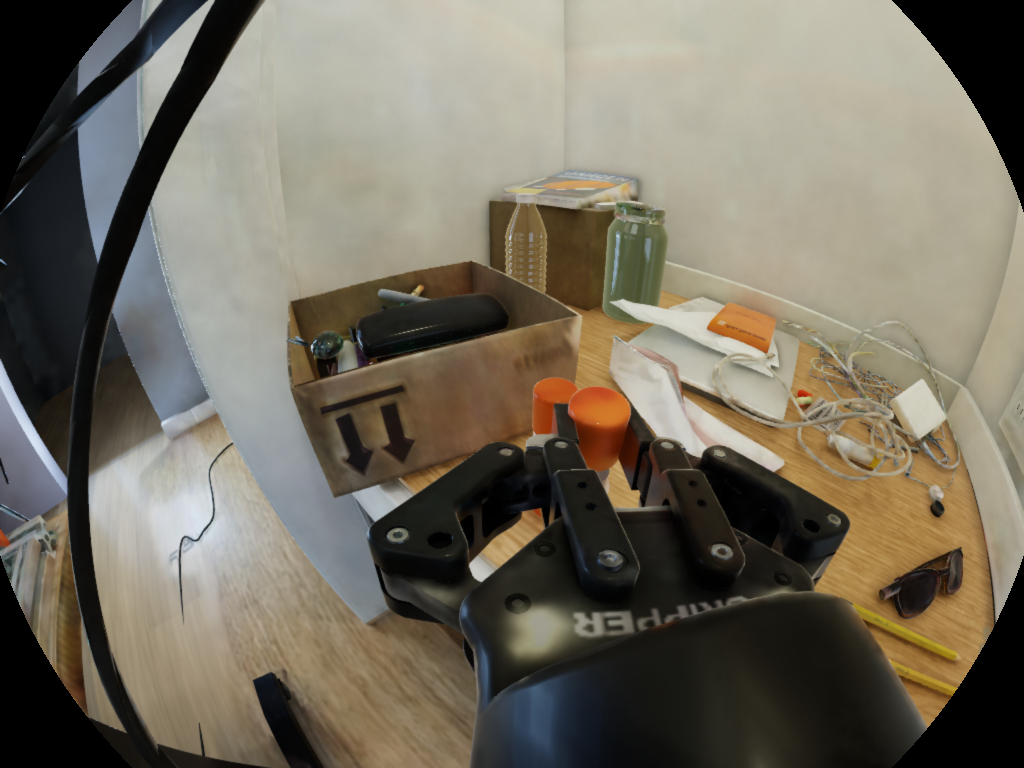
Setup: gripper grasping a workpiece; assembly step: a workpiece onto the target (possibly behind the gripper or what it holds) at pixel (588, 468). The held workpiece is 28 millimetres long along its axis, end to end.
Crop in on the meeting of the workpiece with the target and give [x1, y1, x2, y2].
[520, 380, 670, 530]
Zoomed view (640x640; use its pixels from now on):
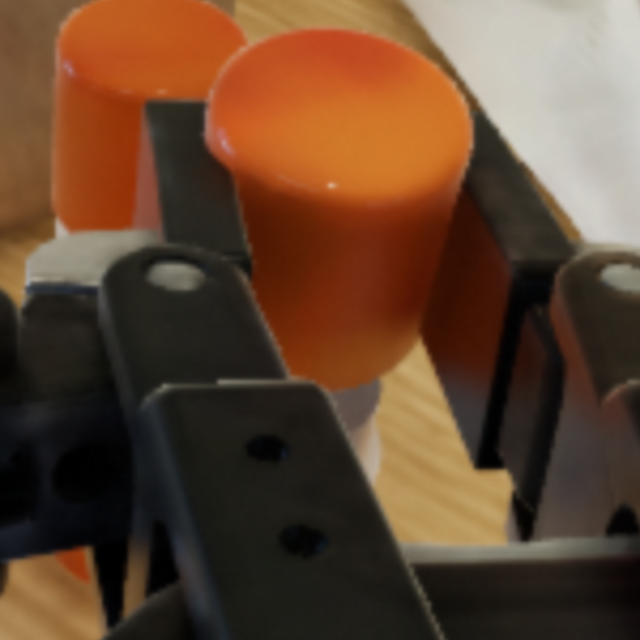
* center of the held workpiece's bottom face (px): (304, 298)
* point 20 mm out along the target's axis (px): (316, 249)
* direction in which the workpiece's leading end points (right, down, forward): [0.00, 0.79, 0.62]
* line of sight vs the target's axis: 44.4°
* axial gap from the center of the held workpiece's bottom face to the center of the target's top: 17 mm
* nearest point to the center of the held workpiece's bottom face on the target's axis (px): (312, 270)
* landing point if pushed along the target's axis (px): (285, 404)

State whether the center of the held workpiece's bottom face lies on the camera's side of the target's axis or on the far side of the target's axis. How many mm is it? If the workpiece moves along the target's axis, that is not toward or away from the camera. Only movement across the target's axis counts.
camera's side, 5 mm

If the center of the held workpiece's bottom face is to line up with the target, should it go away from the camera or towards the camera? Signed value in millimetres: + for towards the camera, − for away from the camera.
-5

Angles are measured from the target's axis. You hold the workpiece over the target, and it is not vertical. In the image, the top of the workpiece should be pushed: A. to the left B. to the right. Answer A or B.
A

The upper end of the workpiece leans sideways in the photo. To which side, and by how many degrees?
Right, 1.8°

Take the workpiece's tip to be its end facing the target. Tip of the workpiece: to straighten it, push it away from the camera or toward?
Toward

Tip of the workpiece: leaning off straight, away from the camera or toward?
Away
